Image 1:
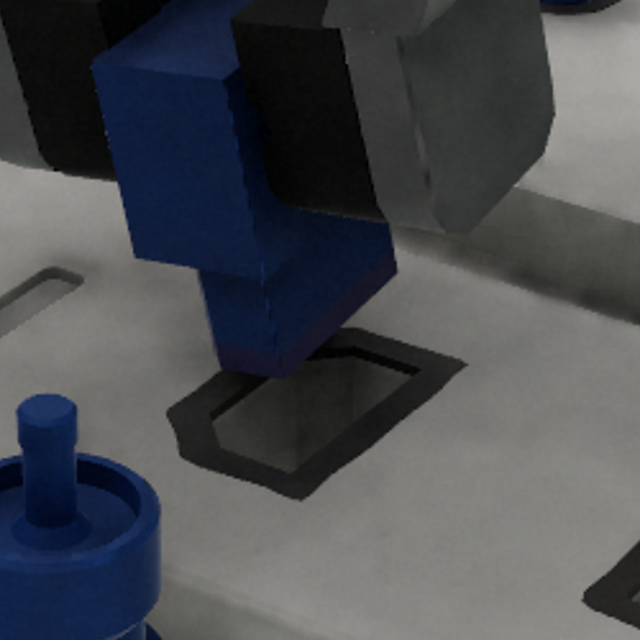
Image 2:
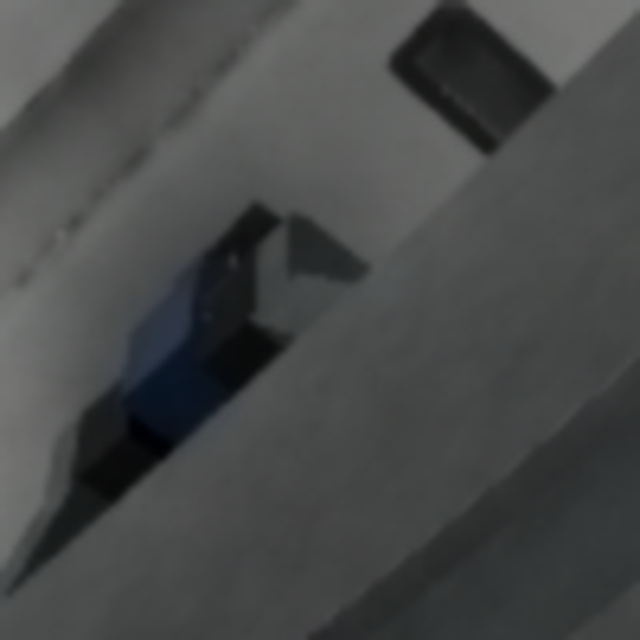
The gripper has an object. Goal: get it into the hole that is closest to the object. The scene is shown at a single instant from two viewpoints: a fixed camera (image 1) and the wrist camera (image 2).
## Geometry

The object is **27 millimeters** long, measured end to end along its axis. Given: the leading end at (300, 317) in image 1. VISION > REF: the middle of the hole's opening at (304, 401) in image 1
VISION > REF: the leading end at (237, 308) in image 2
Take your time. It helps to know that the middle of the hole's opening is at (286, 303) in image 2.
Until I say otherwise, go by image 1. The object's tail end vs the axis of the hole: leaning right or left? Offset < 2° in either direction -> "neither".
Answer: left

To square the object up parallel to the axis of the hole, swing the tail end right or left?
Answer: right

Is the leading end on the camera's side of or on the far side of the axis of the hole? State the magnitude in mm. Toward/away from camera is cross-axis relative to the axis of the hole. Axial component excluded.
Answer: far side, 6.2 mm
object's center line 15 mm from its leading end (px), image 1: (265, 148)
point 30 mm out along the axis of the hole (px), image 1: (307, 45)
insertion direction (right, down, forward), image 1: [-0.01, 0.85, 0.52]
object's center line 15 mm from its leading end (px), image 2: (231, 371)
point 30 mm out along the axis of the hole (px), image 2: (291, 392)
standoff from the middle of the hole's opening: 3.8 mm
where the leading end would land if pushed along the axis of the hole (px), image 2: (237, 298)
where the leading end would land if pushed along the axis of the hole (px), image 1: (300, 360)

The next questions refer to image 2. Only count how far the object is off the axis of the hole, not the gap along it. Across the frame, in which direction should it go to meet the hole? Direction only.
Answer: right

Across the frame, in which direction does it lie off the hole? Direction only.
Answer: left
